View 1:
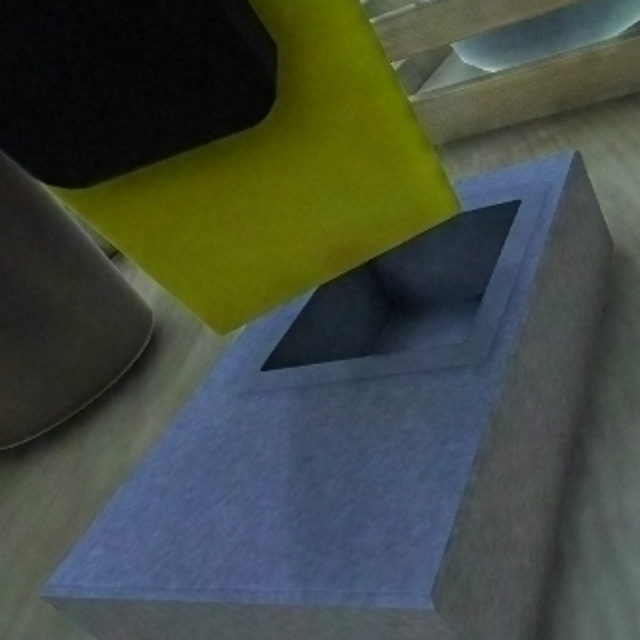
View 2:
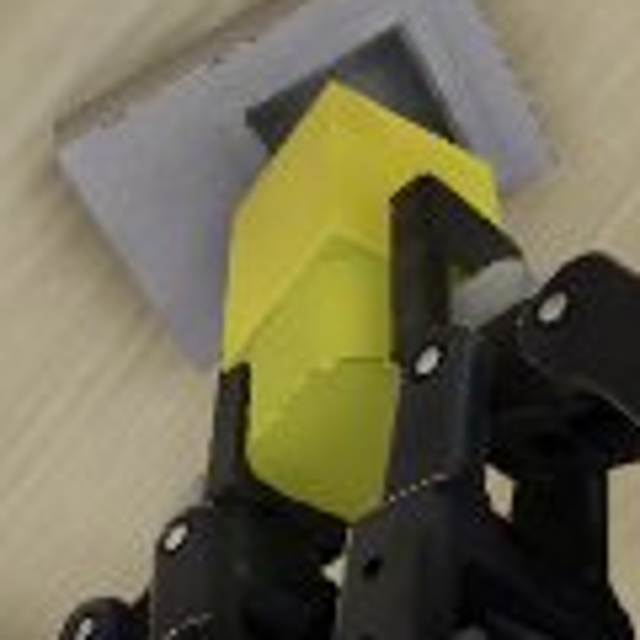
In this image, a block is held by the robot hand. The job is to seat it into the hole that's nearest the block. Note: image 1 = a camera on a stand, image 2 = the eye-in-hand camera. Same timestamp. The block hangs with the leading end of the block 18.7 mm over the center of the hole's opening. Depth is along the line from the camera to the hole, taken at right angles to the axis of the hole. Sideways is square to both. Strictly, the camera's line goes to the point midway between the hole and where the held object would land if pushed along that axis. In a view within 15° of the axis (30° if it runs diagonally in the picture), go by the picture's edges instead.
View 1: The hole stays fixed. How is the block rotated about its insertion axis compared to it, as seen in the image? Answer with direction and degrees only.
counterclockwise 31 degrees
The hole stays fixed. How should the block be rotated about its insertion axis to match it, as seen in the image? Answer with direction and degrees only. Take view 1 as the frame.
clockwise 31 degrees
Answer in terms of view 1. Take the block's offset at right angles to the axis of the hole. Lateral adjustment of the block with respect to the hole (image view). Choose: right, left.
Right
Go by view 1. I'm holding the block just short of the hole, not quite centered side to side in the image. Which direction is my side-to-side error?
Leftward.
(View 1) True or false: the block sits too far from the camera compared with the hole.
False
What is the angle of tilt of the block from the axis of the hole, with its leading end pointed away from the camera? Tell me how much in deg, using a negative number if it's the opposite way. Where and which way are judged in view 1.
19
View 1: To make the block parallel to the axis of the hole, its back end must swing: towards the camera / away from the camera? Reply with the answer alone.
away
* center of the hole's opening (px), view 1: (398, 280)
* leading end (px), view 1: (314, 192)
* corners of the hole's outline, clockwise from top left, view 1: (353, 237), (522, 198), (464, 342), (257, 372)
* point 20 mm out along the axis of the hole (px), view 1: (329, 163)
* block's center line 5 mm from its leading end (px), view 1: (294, 164)
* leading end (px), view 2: (361, 191)
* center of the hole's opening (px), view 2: (365, 143)
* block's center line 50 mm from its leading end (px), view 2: (369, 408)
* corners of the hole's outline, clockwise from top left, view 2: (240, 113), (403, 19), (483, 170), (329, 261)
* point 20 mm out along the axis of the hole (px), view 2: (391, 179)
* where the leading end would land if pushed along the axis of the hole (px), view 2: (339, 156)
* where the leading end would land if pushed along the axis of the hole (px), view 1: (383, 303)
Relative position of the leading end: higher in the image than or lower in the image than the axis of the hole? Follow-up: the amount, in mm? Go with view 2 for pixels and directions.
lower, 2.1 mm
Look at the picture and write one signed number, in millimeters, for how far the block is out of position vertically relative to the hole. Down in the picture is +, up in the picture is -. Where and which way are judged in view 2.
+2.1 mm
